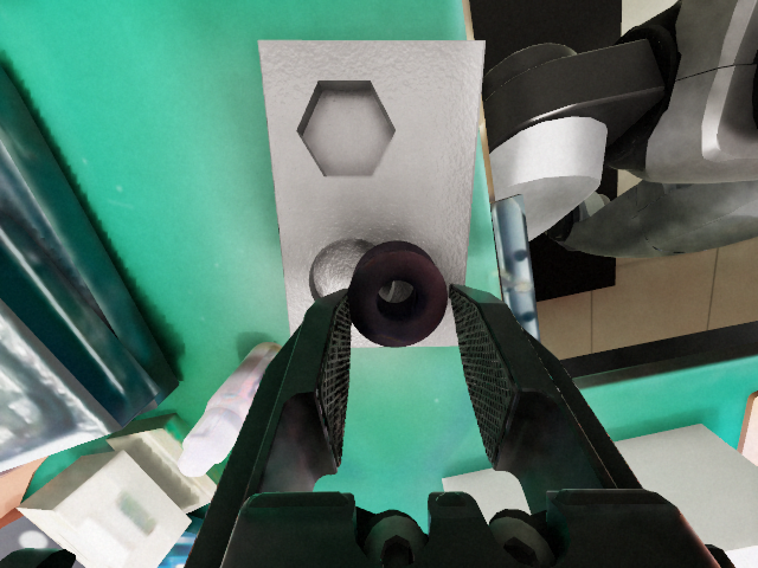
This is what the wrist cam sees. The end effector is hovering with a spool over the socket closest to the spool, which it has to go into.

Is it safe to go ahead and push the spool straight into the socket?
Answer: Not yet. Shift the spool 17.2 mm left and 2.8 mm away from the camera. Then push it straight in.
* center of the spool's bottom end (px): (395, 285)
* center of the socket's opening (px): (352, 282)
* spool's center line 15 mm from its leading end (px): (398, 300)
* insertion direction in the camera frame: [-0.02, -0.30, 0.95]
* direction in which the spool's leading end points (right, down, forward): [-0.02, -0.32, 0.95]
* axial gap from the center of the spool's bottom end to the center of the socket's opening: 12.4 mm
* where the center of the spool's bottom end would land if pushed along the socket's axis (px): (393, 276)
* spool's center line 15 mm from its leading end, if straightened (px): (398, 299)
